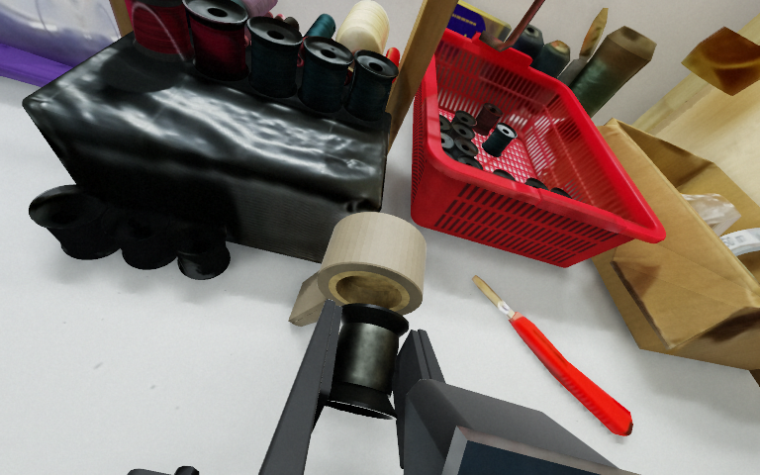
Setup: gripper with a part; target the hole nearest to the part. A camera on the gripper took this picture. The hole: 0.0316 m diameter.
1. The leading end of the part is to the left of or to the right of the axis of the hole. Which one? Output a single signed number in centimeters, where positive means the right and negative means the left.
0.4
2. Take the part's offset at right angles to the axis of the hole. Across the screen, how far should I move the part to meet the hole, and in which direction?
4 mm to the left
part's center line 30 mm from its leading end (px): (356, 397)
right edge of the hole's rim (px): (401, 300)
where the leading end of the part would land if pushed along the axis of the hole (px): (378, 290)
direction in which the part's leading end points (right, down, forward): [0.19, -0.79, 0.59]
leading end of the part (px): (373, 319)
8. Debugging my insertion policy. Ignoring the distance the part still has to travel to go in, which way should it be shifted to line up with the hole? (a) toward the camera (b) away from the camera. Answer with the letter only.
b
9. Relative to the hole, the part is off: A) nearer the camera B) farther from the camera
A
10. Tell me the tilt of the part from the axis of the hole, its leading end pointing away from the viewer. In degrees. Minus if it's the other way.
-2.6
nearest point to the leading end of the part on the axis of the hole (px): (362, 322)
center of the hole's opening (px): (368, 293)
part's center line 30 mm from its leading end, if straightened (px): (358, 397)
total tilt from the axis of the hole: 2.8°
